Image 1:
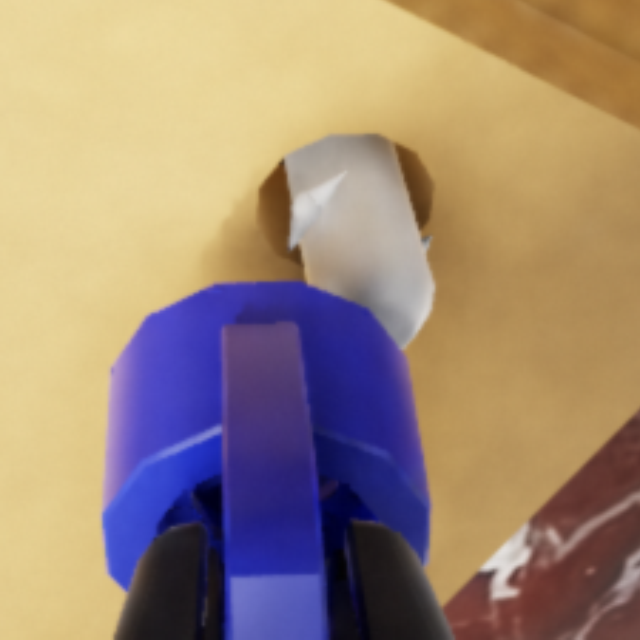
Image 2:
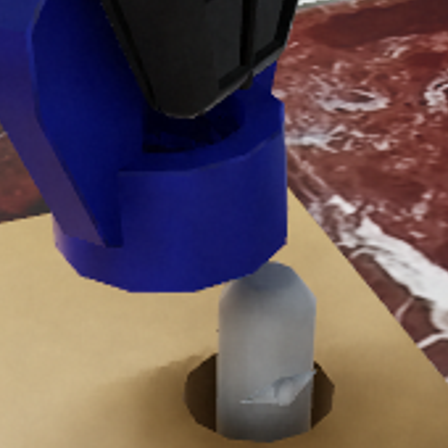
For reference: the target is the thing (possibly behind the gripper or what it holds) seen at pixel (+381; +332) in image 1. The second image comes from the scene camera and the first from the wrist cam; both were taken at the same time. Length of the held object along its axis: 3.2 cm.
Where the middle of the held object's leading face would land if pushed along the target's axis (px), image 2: (174, 253)
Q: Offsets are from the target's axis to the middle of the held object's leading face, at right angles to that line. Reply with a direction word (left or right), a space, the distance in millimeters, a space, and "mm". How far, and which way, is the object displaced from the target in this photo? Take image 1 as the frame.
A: left 9.4 mm
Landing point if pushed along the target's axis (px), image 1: (256, 361)
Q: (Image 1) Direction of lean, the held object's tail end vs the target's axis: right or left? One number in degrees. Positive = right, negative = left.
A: -4.1
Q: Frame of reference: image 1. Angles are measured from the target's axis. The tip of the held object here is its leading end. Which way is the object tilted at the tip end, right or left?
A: Right
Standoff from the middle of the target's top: 2.1 mm
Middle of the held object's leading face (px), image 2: (174, 234)
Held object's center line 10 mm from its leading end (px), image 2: (166, 138)
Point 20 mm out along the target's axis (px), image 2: (274, 83)
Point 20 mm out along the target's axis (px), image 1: (442, 591)
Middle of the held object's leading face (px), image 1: (259, 386)
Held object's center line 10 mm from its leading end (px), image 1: (265, 511)
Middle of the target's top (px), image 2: (268, 275)
